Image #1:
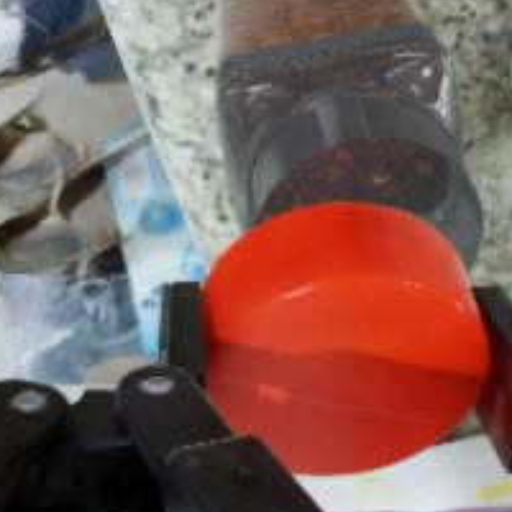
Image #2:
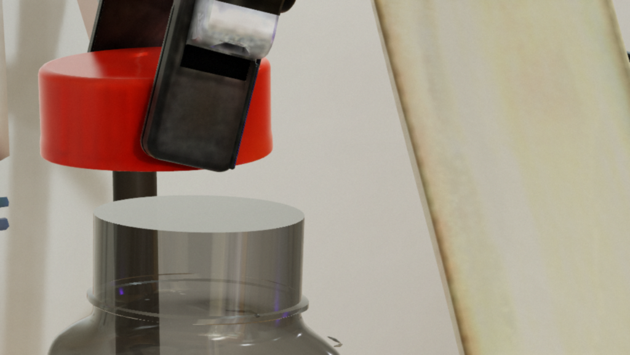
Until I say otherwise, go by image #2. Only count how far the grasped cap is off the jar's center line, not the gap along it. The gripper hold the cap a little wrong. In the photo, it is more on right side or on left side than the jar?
Left side
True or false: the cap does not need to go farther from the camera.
True
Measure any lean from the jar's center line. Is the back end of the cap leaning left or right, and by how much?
Left, 3°
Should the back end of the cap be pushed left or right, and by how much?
Right, 3°
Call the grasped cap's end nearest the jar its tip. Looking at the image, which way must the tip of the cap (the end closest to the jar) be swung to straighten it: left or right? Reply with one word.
left
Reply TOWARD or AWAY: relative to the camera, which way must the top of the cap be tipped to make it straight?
AWAY
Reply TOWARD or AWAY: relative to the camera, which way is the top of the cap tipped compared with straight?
TOWARD
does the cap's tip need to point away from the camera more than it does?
no
